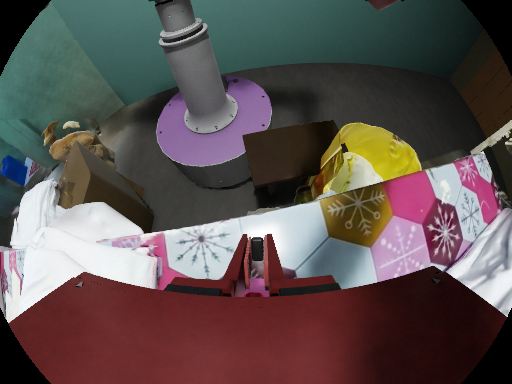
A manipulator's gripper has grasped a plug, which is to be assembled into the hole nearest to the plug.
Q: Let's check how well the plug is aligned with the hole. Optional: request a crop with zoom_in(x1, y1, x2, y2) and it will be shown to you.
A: zoom_in(210, 230, 320, 340)
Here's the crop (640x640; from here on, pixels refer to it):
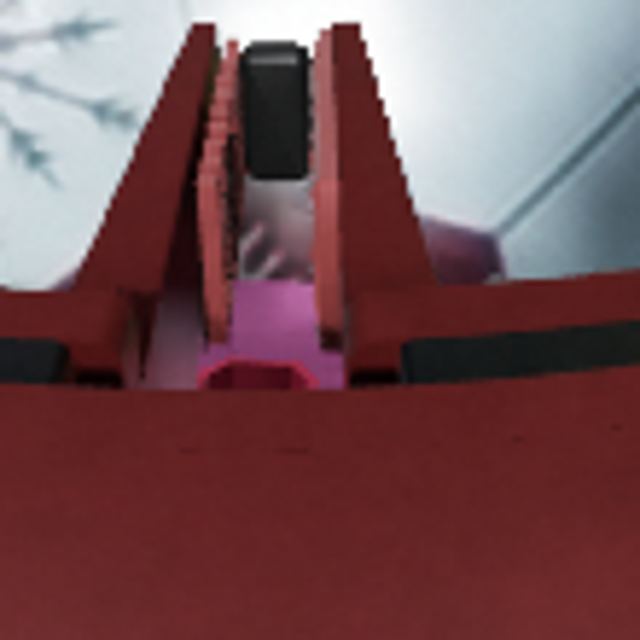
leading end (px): x=279, y=177
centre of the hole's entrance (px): x=255, y=383
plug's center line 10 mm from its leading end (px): x=277, y=111
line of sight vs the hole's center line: 54°
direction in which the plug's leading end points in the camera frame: [0.04, 0.99, 0.11]
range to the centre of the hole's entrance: 17.0 cm
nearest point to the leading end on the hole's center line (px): x=244, y=190
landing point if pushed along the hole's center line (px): x=288, y=369
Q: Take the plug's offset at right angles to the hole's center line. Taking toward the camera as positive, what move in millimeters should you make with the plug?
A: 3.3 mm
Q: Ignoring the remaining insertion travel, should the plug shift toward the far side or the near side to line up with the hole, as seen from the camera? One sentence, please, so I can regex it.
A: It should shift toward the near side.
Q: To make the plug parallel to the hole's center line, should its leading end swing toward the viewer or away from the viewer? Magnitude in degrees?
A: 1° toward
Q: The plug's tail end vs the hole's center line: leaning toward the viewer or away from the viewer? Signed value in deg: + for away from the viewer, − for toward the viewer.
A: -1
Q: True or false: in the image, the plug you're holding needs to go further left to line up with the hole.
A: True
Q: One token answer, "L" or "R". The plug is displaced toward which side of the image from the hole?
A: R
